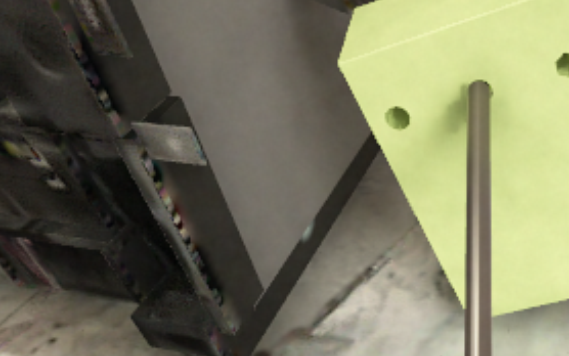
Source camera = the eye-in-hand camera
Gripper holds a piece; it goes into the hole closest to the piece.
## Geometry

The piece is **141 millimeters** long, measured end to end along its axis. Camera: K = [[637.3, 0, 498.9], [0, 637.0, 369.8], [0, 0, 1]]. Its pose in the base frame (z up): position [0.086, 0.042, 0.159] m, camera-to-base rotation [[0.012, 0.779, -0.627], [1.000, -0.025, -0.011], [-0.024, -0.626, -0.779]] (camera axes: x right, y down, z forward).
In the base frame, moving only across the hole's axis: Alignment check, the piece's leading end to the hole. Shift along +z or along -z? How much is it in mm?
-z, 1.7 mm

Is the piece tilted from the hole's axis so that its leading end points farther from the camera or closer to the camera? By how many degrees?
Closer, 18.2 degrees

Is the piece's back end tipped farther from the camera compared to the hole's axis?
Yes

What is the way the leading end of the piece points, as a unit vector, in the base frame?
[-0.95, 0.01, 0.31]

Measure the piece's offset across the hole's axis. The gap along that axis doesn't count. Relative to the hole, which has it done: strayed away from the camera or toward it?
toward

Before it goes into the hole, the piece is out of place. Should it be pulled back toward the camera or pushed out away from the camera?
Pushed out

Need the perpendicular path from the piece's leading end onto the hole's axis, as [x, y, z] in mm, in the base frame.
[0.0, 0.2, -1.7]

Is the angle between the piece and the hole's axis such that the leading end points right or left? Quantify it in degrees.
Left, 0.6 degrees

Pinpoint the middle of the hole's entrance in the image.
x=479, y=92

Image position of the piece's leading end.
x=478, y=90

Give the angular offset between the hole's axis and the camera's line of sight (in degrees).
27.6 degrees

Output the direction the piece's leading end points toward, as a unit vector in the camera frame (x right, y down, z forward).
[-0.01, -0.94, 0.35]

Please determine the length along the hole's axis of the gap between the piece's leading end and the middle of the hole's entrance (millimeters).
2.1 mm

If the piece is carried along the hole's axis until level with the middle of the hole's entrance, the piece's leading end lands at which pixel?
x=478, y=85
